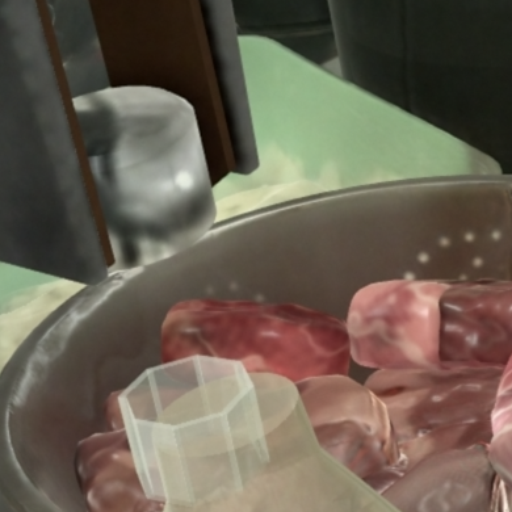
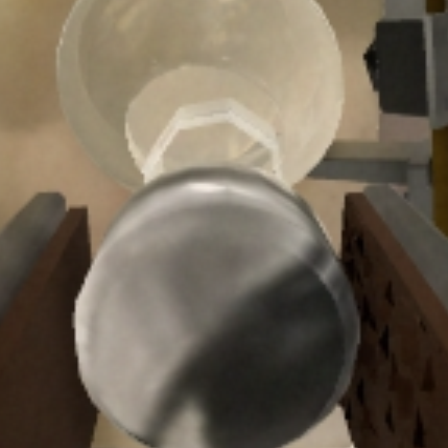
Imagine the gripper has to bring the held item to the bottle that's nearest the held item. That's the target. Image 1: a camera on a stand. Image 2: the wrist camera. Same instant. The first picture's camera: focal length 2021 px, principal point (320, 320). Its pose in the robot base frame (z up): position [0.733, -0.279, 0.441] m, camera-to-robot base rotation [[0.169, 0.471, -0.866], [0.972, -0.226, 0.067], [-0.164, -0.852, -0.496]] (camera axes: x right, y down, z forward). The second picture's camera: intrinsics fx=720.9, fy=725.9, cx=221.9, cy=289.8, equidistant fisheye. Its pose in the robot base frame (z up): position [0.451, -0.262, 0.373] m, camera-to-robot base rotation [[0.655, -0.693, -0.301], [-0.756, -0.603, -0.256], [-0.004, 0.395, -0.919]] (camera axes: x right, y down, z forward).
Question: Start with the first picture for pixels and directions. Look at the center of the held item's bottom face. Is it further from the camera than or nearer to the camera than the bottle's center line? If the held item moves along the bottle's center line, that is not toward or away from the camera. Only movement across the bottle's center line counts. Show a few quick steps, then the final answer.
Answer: The first picture: leading end at (130, 226), bottle at (184, 391)
The second picture: leading end at (215, 278), bottle at (215, 184)
Let g be the gap along the axis, d the offset away from the first picture's camera, and s the offset to the right in the first picture
s ≈ -2.5 mm
In the first picture it looks 29.2 mm out along the axis: 0.86 g + 0.51 d = 29.2
In the second picture it looks 11.7 mm out along the axis: 0.26 g + 0.77 d - 0.59 s = 11.7
Solving: g = 32.6 mm, d = 2.3 mm
So: further
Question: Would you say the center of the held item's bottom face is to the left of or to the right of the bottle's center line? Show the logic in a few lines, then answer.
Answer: Leading end at (130, 226), bottle at (184, 391)
Gap along the axis ≈ 32.7 mm
Pushed straight on, it lands at (169, 387)
Its miss has a component of 14.4 px to the left
Scale that way ≈ 5.66 px/mm
Offset = 14.4 / 5.66 = 2.5 mm
So: left
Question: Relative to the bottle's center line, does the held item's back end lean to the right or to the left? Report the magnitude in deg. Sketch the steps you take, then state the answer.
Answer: Leading end at (130, 226)
20 mm back along its center line: (103, 121)
If it were straight, that would be at (104, 120)
The difference has a component of 1.6 px to the left
At about 6.1 px/mm, that's 1.6 / 6.1 = 0.3 mm
Its back end leans asin(0.3 / 20) = 1° that way, so its leading end points to the right
So: 1 degree left
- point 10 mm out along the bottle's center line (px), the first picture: (173, 343)
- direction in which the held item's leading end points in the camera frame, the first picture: [0.18, 0.85, 0.50]
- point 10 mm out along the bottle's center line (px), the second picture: (214, 201)
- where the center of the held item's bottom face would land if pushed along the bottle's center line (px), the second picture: (218, 204)
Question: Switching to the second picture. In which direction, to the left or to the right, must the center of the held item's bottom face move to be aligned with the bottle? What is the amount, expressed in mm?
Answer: 0.6 mm left
